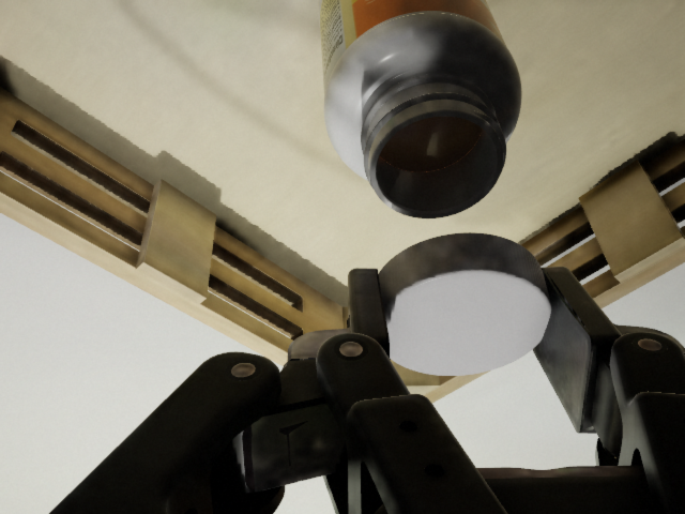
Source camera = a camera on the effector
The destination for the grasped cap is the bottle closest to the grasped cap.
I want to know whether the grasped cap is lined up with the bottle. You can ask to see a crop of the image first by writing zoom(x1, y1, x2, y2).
zoom(280, 20, 660, 400)
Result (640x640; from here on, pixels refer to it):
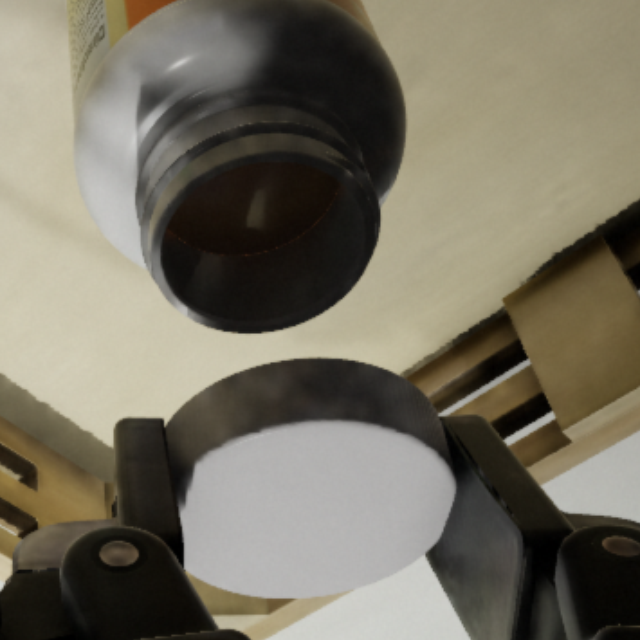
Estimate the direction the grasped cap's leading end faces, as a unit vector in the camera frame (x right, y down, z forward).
[-0.02, -0.74, 0.67]
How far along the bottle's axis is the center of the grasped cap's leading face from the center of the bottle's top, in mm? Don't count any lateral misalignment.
32.8 mm
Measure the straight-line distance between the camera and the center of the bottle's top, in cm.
18.6 cm
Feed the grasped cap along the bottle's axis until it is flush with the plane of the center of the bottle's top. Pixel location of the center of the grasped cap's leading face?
(262, 308)
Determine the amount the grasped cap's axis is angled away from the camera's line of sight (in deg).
51
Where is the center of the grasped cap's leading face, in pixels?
(296, 456)
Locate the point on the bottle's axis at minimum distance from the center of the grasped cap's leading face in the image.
(298, 397)
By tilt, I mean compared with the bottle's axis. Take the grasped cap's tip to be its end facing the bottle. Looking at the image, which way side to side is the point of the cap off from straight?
Right
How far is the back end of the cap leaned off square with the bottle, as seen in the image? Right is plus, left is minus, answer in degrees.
-3°
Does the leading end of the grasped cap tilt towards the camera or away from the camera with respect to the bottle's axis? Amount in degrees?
3 degrees towards
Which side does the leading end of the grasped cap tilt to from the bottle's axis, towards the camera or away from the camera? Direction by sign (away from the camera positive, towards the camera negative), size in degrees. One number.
-3
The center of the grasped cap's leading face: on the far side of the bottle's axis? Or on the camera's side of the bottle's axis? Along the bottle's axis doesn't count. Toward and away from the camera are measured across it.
far side
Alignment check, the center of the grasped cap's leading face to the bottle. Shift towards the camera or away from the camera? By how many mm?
11.6 mm towards
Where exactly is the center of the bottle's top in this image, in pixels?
(263, 249)
